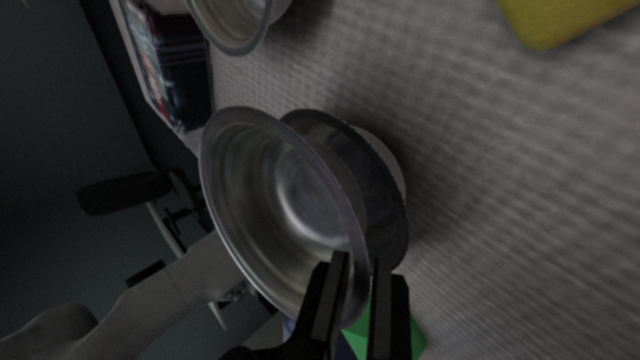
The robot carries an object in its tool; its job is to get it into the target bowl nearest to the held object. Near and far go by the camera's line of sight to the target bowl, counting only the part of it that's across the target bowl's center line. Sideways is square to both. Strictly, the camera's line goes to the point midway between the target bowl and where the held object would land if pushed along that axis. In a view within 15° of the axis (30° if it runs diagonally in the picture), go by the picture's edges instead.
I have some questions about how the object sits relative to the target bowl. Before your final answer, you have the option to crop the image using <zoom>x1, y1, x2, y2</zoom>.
<zoom>200, 20, 510, 330</zoom>
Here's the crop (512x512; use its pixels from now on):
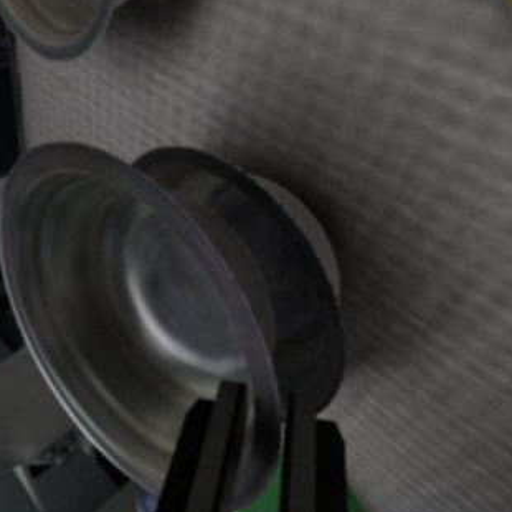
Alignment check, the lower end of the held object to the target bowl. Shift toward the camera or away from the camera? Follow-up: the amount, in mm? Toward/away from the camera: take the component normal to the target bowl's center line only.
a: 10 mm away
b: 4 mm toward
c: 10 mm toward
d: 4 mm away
a
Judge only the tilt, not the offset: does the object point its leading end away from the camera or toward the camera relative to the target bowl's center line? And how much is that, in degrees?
away, 9 deg
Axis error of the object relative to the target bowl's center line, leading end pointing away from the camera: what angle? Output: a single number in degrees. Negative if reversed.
9
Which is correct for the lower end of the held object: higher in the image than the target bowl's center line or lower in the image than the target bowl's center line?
higher
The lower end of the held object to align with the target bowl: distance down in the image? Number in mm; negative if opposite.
5
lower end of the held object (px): (191, 290)
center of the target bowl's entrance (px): (206, 295)
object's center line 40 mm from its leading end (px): (117, 336)
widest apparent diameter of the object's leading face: 174 px
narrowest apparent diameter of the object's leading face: 115 px
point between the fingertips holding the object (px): (263, 429)
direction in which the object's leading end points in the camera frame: [0.63, -0.36, 0.69]
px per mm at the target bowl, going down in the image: 2.2
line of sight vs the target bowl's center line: 57 deg
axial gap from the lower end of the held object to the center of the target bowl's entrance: 11 mm
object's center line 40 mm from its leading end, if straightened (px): (112, 342)
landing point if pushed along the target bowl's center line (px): (210, 278)
